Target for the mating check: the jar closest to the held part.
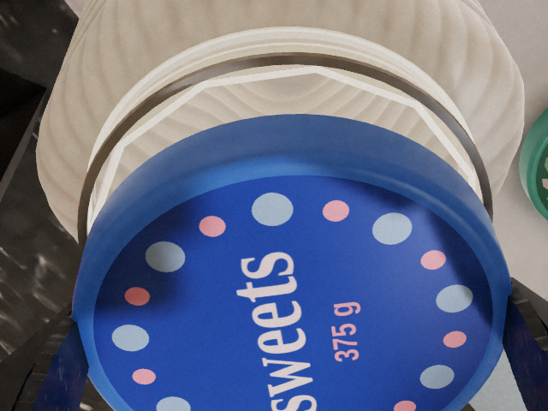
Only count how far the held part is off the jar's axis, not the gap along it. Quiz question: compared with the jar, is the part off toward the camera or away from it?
Away from it
